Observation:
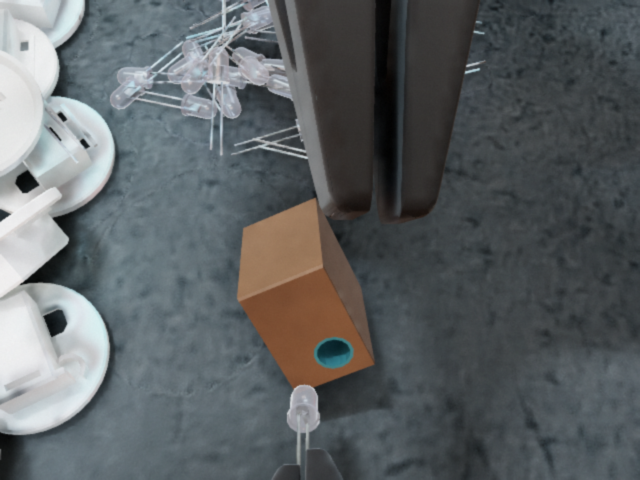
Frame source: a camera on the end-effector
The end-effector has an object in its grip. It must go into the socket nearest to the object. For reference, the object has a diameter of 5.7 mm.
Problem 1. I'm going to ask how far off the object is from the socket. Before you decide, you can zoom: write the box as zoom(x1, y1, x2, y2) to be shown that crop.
zoom(190, 270, 400, 480)
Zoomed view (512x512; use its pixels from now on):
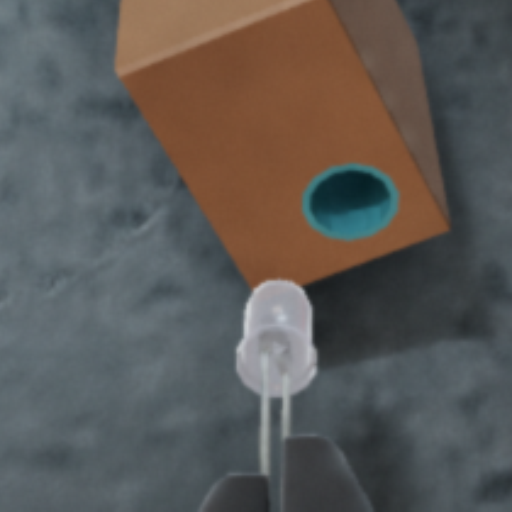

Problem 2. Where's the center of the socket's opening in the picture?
x=350, y=202

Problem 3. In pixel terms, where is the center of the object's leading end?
x=279, y=294

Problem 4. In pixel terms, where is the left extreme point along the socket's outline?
x=309, y=205

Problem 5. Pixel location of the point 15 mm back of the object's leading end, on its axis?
x=273, y=424

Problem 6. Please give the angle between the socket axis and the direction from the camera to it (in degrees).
39

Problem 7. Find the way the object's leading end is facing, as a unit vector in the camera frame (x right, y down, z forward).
[0.01, -0.38, 0.93]

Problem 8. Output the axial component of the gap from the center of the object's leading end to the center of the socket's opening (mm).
7.1

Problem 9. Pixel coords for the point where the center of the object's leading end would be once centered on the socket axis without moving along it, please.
x=357, y=263

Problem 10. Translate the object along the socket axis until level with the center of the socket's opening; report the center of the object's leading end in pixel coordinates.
x=276, y=232

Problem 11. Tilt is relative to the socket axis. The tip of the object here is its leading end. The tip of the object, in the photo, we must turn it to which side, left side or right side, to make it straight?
left

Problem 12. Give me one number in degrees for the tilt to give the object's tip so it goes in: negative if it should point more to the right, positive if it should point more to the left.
+3°

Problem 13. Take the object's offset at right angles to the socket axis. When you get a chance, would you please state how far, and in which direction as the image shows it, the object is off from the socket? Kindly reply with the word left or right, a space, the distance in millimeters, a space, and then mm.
left 6.0 mm

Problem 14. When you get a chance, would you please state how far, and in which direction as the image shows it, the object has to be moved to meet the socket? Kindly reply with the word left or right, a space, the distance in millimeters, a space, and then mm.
right 6.0 mm

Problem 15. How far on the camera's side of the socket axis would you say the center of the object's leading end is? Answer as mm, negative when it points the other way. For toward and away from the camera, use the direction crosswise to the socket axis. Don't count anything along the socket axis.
-2.4

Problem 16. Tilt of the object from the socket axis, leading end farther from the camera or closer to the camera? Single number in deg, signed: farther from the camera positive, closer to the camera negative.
8

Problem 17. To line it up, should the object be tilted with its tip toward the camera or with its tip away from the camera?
Tilt it 8° with its tip toward the camera.
